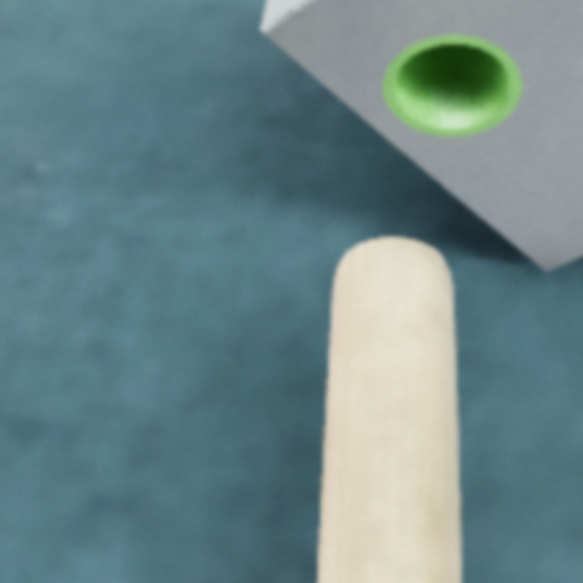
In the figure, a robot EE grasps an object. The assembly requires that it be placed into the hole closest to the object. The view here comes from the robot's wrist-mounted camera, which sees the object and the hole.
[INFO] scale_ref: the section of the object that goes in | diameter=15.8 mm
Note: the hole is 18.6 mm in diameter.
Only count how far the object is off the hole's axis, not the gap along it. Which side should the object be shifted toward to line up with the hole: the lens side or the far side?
the lens side
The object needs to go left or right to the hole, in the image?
Right
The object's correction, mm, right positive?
8.7 mm
